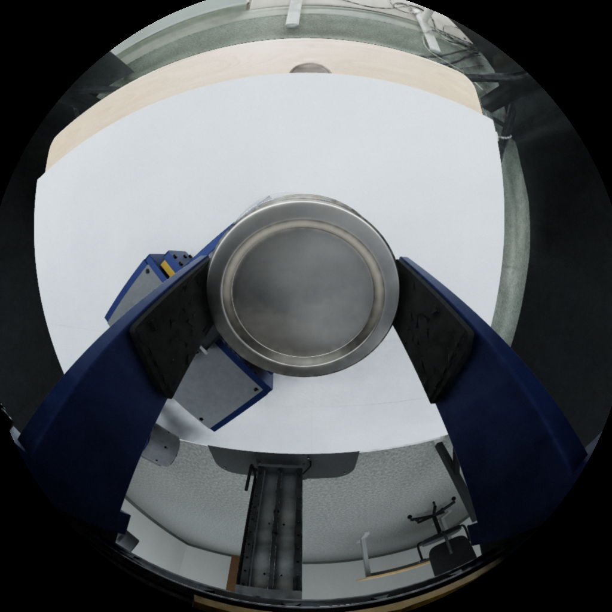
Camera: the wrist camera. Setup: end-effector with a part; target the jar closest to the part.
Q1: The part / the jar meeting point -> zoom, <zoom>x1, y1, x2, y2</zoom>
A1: <zoom>130, 120, 430, 420</zoom>
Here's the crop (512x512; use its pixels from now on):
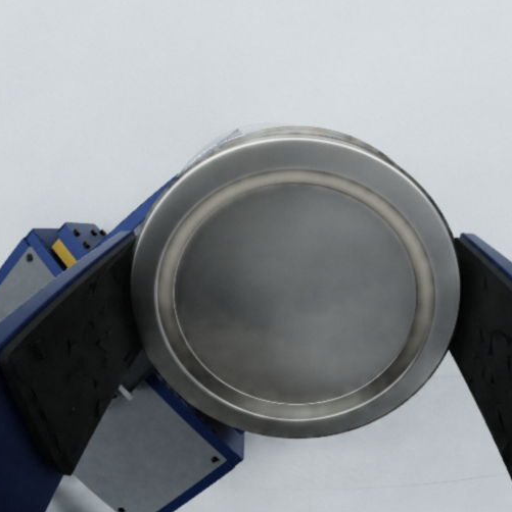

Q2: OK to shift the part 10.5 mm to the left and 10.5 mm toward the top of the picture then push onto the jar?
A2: No. Tilt the part's tail end 11° toward the top of the picture, pivoting on its leading end. Then make that move, and guide it straight on.

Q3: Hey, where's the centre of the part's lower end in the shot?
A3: [296, 278]

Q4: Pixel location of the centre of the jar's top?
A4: [260, 231]

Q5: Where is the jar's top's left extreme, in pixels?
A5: [159, 235]

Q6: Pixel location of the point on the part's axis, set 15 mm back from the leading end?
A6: [294, 304]

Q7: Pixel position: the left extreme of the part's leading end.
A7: [155, 279]

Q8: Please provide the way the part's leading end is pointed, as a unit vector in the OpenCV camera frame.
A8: [0.01, -0.47, 0.88]

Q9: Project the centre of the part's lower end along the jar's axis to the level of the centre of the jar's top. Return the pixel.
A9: [296, 267]

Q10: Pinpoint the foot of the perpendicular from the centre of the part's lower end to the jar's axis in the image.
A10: [253, 236]

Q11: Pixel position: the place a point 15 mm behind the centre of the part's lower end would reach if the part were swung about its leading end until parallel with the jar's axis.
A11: [295, 291]

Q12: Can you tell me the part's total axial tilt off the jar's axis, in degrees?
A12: 11
